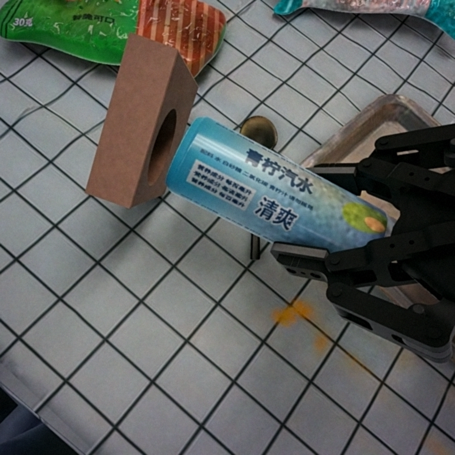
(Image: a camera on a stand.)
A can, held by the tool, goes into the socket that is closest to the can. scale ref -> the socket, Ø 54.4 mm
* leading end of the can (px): (181,150)
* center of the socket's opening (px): (162,148)
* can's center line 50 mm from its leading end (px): (250,186)
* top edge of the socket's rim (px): (175,109)
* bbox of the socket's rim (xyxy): [147, 108, 176, 185]
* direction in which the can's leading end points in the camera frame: [-0.89, -0.45, -0.09]
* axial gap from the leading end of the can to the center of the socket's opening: 15.9 mm
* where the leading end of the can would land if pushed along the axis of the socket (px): (158,142)
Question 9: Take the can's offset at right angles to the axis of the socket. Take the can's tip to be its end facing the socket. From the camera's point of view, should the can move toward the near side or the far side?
Toward the far side.
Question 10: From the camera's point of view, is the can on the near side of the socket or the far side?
The near side.
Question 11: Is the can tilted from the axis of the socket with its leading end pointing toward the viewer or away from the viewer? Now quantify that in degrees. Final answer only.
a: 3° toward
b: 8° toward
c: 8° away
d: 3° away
a
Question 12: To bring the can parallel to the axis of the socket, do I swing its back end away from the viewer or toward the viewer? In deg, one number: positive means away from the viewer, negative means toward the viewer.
-3
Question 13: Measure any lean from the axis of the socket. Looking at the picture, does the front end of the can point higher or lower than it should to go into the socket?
higher
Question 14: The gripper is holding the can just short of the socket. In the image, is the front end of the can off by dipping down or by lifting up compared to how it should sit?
up
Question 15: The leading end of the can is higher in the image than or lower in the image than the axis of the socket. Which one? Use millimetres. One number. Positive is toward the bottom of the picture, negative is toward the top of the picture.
-2.4
